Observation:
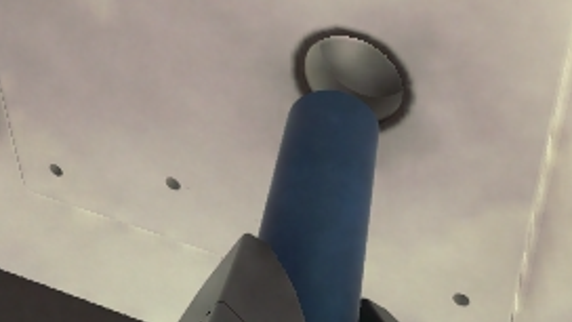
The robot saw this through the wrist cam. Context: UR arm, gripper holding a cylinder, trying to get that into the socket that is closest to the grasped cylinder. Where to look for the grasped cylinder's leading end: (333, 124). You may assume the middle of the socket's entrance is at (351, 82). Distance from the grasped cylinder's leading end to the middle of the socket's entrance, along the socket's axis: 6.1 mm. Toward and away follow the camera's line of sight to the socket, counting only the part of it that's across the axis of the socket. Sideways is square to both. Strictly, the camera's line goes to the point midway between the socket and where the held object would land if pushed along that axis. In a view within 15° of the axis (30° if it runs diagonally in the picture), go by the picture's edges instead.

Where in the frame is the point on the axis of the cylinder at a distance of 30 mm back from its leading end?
(305, 279)
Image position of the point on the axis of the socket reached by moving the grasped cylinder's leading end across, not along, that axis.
(338, 103)
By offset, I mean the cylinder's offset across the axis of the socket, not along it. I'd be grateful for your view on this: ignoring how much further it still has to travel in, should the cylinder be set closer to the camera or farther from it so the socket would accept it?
closer
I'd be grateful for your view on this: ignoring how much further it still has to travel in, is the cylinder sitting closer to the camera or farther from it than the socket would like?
farther
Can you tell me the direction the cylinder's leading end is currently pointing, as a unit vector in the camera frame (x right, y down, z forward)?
[0.08, -0.56, 0.83]
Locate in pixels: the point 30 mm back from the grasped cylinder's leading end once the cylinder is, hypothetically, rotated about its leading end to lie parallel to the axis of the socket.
(252, 261)
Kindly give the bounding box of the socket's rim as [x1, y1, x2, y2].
[302, 36, 402, 124]
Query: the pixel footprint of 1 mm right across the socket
5.9
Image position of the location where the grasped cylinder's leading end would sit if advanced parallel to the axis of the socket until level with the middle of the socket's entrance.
(346, 102)
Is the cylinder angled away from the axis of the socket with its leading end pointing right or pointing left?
left
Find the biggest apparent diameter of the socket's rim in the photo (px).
107 px
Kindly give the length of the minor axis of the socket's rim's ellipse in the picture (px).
79 px
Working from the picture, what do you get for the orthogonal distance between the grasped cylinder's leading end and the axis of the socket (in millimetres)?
5 mm
